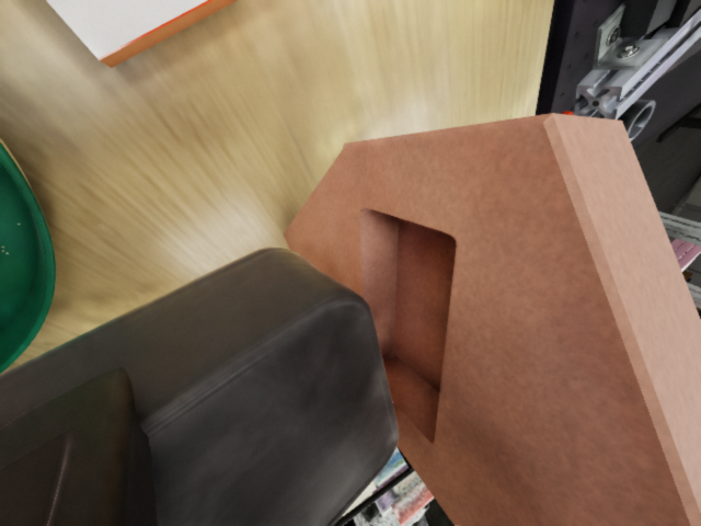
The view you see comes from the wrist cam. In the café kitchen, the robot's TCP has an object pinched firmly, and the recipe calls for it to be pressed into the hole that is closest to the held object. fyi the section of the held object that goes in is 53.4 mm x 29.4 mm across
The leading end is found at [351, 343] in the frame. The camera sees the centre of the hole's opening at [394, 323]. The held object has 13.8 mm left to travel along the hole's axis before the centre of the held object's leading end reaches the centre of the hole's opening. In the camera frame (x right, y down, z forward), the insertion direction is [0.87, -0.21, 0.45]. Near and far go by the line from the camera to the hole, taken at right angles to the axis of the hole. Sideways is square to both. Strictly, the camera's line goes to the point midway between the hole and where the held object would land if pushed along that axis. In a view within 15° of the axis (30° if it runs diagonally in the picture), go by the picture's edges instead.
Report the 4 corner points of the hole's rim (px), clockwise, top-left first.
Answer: [360, 206], [463, 232], [432, 451], [362, 367]
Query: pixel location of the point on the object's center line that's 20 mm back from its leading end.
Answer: [276, 399]
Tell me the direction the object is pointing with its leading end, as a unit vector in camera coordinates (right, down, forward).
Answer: [0.77, -0.44, 0.46]
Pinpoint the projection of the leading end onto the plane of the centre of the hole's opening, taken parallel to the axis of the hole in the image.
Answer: [395, 325]
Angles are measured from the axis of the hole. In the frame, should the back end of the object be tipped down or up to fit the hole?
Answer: up
